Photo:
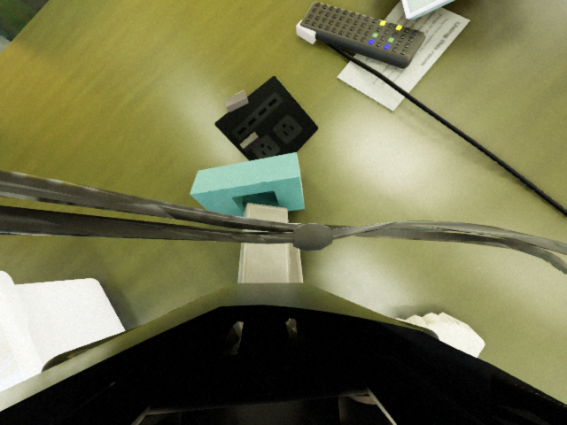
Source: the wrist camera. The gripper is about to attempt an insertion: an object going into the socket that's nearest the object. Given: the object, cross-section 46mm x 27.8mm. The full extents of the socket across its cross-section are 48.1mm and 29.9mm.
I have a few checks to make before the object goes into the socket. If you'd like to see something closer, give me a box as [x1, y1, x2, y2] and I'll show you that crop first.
[200, 180, 330, 310]
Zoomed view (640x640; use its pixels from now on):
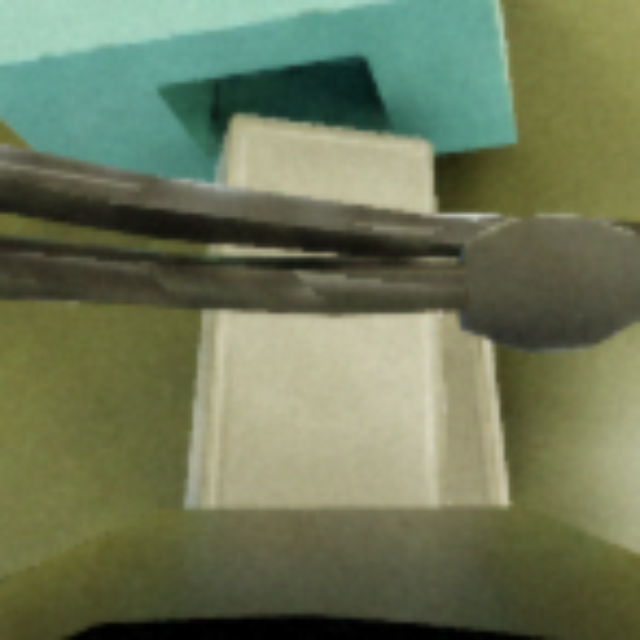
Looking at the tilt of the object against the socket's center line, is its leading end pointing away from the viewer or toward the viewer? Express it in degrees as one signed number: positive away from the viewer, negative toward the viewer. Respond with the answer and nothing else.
-6
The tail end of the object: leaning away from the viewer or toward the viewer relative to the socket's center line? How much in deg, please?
6° away
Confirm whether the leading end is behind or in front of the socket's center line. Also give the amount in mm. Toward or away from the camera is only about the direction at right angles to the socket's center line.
6.4 mm behind
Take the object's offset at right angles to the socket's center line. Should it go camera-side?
Yes.
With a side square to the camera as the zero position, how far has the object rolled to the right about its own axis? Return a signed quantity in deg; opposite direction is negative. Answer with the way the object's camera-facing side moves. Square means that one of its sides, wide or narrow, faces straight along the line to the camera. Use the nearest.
12
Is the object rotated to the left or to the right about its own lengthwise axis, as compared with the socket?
right
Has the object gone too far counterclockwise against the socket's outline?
No
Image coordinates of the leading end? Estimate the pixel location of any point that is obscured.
[321, 152]
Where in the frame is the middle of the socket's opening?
[279, 110]
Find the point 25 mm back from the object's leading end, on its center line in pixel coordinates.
[319, 252]
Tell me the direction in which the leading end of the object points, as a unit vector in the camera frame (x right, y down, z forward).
[-0.03, -0.89, 0.45]
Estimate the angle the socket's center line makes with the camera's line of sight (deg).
54
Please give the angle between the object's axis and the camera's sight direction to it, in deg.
63
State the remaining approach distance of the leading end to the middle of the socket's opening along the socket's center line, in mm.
6.9 mm
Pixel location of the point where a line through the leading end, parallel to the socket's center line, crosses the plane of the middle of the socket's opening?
[322, 128]
